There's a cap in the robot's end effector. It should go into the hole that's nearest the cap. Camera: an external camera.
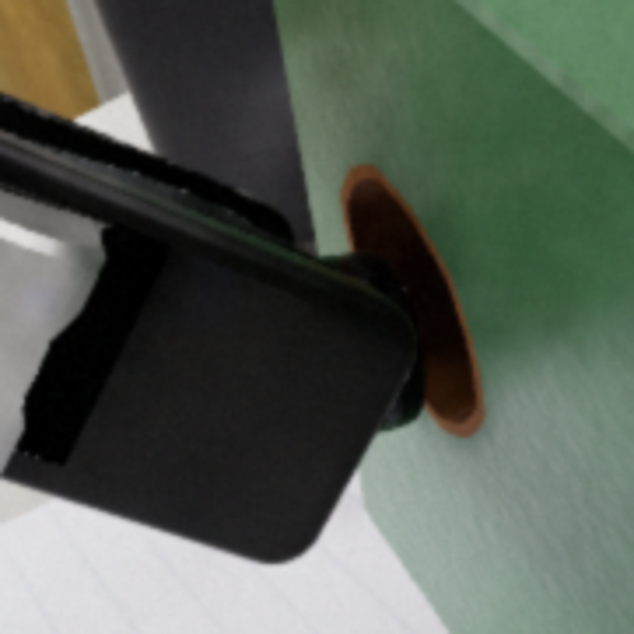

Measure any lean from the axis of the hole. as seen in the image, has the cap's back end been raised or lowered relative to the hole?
it's been raised.
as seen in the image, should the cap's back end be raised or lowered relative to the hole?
it should be lowered.
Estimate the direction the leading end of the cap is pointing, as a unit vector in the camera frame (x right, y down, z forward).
[0.95, -0.22, 0.23]
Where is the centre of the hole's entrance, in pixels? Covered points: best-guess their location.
(409, 302)
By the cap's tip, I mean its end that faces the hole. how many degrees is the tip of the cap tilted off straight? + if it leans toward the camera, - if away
-5°
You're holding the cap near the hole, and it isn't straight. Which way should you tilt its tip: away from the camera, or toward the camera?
toward
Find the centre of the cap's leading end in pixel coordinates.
(390, 336)
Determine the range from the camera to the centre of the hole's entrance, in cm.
13.5 cm
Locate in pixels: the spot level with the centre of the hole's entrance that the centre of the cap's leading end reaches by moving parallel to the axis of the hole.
(412, 327)
